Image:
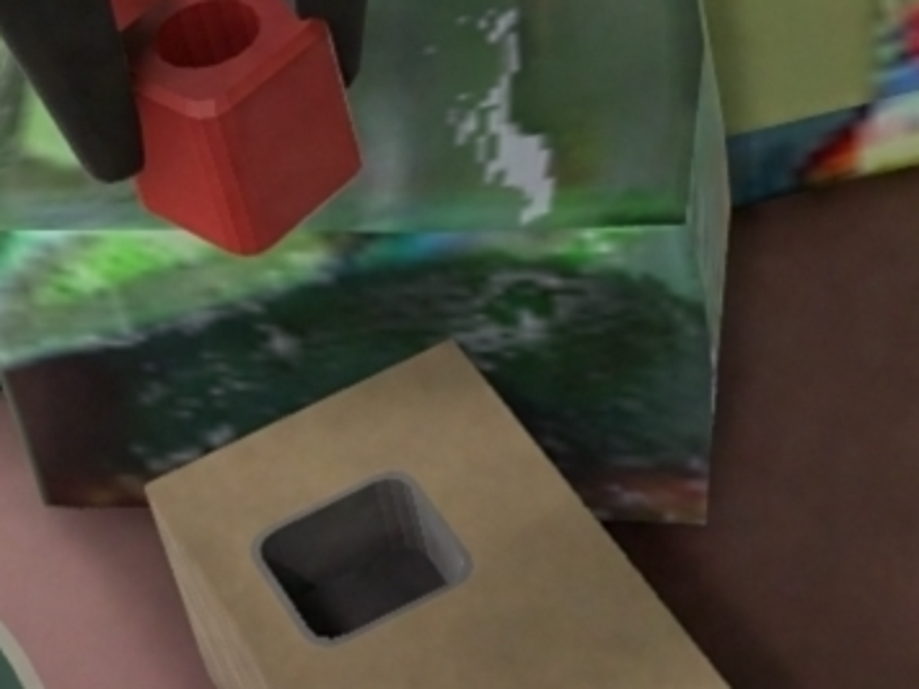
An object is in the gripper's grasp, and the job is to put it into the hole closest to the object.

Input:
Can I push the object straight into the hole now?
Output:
Not yet. Turn the object 21 degrees clockwise, as seen from its top. Then push it straight in.
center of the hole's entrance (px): (360, 556)
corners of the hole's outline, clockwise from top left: (250, 542), (398, 470), (473, 571), (320, 647)
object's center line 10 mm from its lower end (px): (215, 60)
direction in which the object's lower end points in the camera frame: [0.17, 0.69, 0.70]
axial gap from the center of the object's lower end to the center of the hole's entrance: 33.7 mm
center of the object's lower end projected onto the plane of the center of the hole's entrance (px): (357, 559)
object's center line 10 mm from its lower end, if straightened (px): (218, 60)
